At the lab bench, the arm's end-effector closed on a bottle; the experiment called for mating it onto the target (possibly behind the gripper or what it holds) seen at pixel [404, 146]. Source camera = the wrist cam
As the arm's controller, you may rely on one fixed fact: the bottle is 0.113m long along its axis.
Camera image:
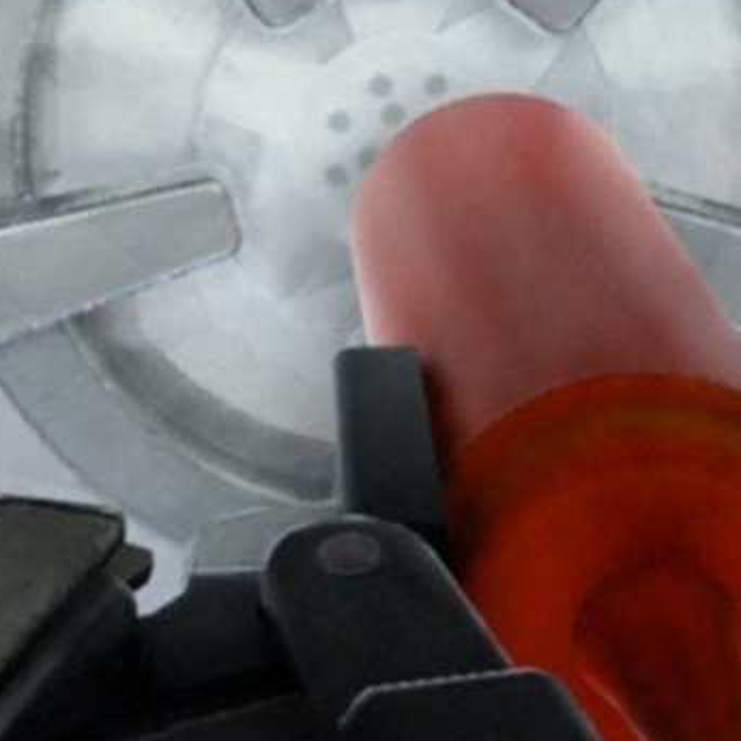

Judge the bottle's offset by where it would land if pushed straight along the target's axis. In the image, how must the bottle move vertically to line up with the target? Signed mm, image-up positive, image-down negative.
+6.9 mm
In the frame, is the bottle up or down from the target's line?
It's down from the line in the frame.
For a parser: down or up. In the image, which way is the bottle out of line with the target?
down
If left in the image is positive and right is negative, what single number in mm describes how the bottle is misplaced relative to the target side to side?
-9.8 mm
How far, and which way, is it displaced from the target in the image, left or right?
9.8 mm right
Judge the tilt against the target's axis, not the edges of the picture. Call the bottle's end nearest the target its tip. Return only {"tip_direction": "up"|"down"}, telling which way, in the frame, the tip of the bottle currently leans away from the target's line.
{"tip_direction": "up"}
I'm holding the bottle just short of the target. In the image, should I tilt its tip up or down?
Down
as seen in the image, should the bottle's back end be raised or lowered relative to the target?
it should be raised.
